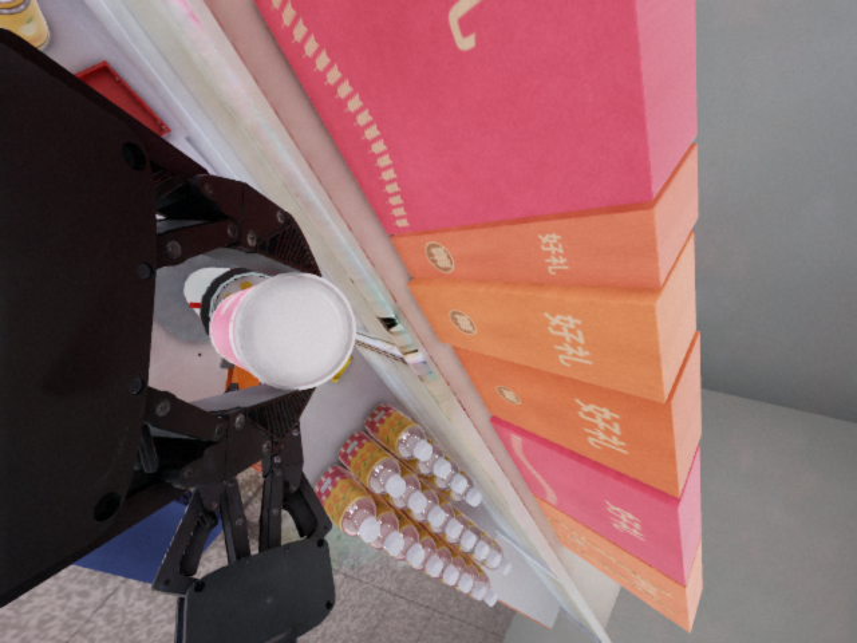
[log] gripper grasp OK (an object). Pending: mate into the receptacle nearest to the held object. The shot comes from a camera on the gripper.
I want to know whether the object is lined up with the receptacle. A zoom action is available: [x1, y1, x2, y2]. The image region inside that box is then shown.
[160, 220, 350, 410]
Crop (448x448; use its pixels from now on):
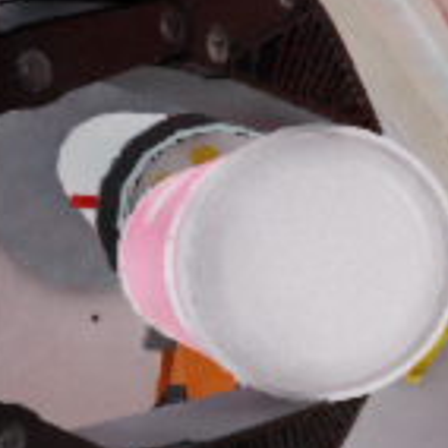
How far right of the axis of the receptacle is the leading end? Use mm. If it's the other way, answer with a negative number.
-7
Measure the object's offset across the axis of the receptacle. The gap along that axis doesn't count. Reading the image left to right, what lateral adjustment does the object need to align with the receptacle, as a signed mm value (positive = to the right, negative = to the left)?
+7 mm
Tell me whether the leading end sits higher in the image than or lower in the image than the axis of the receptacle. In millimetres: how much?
9 mm lower
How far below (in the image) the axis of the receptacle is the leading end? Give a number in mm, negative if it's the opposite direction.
9
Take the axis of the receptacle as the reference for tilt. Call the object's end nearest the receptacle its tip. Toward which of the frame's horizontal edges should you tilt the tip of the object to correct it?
Toward the top edge
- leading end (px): x=228, y=256
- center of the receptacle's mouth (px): x=228, y=217
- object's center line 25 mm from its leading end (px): x=247, y=257
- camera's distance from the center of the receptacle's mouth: 31.1 cm
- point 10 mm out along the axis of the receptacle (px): x=235, y=220
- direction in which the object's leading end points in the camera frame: [-0.64, 0.00, 0.77]
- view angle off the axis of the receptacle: 13 deg
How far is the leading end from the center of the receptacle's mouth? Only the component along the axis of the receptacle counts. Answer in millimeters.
Hard to tell from nearly end-on: probably 11 to 43 mm. A look from the side would settle it.
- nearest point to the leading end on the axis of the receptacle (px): x=248, y=226
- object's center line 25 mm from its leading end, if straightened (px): x=247, y=268
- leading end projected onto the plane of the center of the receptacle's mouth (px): x=209, y=243
